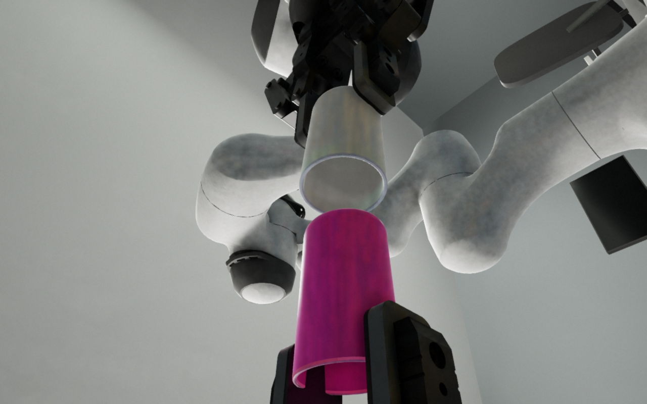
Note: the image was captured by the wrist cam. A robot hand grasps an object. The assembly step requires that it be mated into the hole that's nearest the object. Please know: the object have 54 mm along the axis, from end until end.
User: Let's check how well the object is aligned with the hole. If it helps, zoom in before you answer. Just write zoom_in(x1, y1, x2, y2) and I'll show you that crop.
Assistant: zoom_in(200, 64, 540, 404)
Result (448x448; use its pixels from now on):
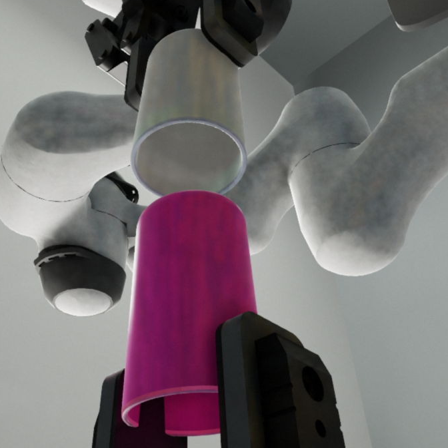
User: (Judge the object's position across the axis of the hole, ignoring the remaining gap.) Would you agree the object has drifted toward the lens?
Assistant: Yes
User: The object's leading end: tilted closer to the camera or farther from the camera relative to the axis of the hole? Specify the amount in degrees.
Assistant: closer, 5 deg
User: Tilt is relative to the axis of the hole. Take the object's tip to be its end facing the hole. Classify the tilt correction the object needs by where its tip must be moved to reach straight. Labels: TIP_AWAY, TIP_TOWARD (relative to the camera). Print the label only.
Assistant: TIP_AWAY
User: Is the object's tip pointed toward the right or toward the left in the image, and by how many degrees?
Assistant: Toward the left, 3°
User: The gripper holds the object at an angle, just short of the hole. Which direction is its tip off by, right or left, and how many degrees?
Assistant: Left, 3 degrees
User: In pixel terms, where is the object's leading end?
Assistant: x=190, y=216
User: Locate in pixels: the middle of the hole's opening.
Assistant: x=188, y=164
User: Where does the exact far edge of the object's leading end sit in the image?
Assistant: x=190, y=243
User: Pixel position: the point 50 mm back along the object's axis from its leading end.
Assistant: x=204, y=399
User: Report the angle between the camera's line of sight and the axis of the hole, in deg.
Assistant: 44 deg
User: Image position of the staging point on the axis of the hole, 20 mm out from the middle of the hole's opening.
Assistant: x=188, y=213
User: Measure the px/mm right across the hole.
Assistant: 3.2
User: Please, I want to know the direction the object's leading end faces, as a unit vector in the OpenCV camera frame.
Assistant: [-0.03, -0.77, 0.63]
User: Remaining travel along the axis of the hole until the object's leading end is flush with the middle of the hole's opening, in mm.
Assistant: 22 mm
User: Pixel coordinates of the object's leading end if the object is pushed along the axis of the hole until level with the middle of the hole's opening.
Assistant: x=189, y=160
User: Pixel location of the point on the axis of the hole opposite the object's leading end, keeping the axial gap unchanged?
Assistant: x=188, y=219
